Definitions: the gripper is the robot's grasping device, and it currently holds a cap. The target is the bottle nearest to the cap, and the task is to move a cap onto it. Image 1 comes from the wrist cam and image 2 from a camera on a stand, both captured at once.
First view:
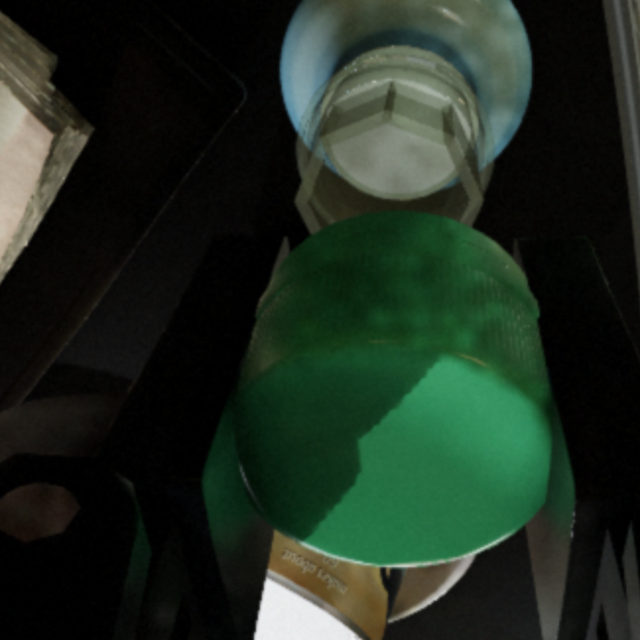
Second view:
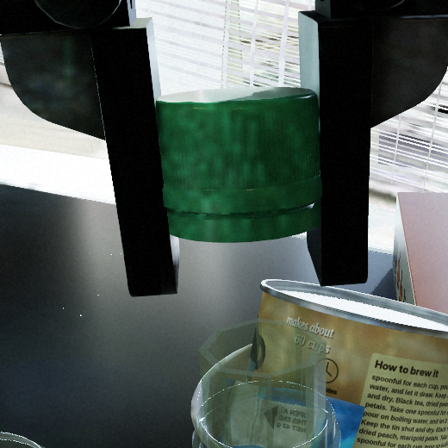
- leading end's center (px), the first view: (399,329)
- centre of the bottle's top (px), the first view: (388,201)
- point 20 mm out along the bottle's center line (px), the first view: (377,283)
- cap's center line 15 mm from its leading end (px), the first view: (395,441)
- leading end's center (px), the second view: (243,222)
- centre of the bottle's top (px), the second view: (262,346)
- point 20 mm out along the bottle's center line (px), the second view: (257,227)
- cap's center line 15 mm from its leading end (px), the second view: (237,119)
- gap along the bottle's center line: 19.1 mm
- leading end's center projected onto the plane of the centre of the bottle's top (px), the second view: (249,332)
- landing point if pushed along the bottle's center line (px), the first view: (405,245)
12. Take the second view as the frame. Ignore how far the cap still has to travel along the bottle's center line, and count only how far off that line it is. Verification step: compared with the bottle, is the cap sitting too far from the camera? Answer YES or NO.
YES
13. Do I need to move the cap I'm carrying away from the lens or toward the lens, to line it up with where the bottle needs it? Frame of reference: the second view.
I need to move it toward the lens.
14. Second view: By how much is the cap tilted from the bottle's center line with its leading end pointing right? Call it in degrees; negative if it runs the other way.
1
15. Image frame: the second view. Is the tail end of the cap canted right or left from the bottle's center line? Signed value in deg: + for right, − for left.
-1
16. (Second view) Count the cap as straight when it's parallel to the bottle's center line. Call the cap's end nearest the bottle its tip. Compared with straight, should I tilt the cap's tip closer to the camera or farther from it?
Farther from the camera.
